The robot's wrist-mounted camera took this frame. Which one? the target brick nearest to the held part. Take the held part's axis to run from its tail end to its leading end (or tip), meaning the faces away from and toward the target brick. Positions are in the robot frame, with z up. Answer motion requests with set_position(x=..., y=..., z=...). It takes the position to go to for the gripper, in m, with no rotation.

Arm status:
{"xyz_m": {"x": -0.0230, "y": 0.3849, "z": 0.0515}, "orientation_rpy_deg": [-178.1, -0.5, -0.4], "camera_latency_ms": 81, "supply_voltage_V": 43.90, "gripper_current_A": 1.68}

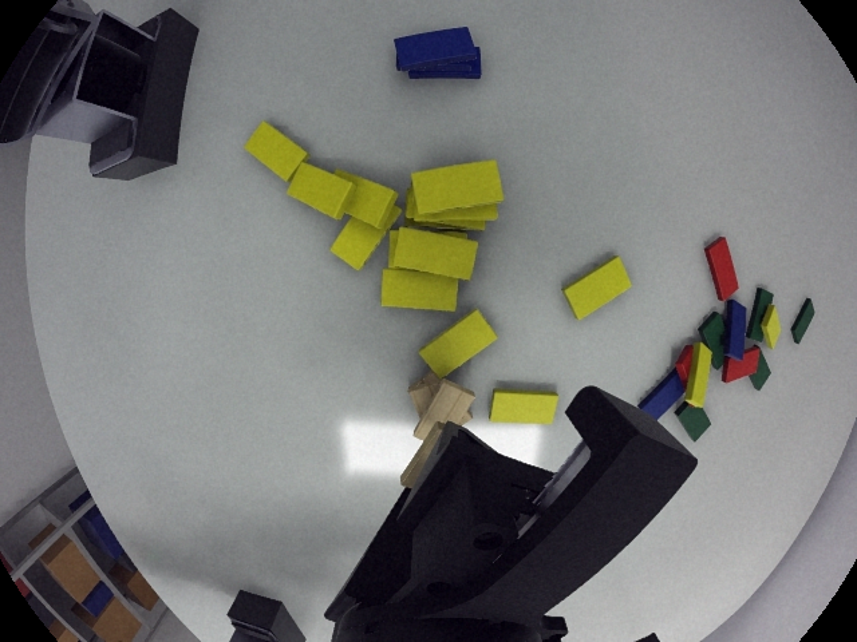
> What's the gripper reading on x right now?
-0.0230 m

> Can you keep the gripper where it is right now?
set_position(x=-0.0230, y=0.3849, z=0.0515)

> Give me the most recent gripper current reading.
1.68 A
